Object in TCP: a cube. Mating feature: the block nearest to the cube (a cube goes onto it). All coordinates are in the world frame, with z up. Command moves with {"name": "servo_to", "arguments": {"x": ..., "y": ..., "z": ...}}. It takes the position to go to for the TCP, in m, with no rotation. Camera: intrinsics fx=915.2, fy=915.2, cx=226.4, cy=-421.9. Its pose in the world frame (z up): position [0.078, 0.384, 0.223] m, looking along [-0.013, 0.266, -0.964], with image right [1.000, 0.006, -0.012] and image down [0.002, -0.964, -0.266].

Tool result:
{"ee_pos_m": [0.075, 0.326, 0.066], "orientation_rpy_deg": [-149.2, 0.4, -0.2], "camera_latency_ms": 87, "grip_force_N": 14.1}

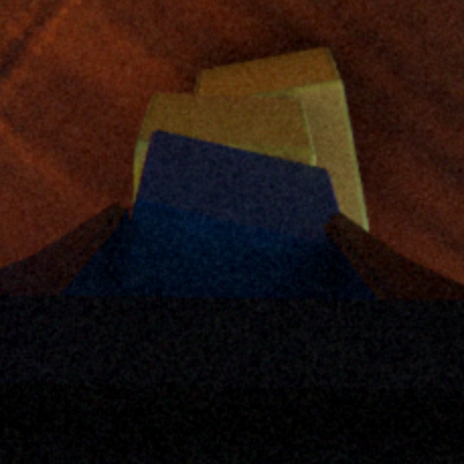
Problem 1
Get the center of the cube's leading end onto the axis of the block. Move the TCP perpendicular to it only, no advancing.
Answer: {"name": "servo_to", "arguments": {"x": 0.075, "y": 0.325, "z": 0.066}}
